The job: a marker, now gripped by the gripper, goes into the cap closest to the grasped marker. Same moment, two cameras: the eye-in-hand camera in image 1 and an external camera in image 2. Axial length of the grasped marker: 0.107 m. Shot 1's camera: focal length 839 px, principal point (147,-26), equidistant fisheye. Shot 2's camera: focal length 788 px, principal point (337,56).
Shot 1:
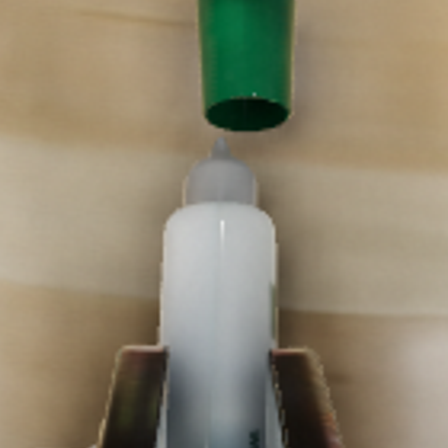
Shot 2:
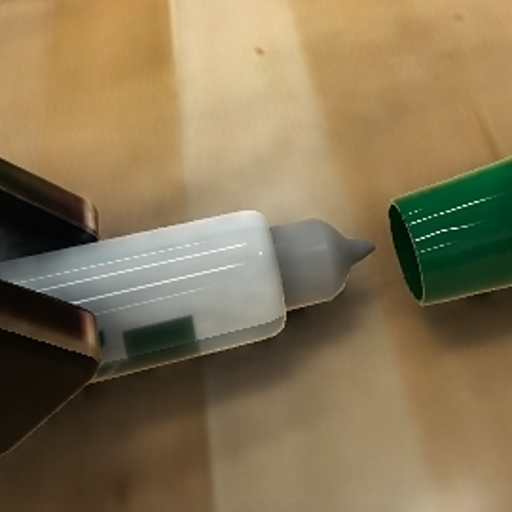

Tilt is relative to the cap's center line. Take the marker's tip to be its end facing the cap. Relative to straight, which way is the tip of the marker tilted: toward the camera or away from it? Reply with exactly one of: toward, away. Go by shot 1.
away
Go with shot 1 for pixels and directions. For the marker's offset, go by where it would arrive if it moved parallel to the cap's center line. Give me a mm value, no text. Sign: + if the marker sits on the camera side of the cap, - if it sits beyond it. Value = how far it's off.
-2.1
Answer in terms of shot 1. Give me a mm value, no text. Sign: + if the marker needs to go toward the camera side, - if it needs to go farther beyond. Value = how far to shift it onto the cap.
2.1
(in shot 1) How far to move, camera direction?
2.1 mm toward the camera.
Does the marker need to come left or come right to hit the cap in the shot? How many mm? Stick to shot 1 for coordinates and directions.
Right, 4.3 mm
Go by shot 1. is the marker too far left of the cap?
yes
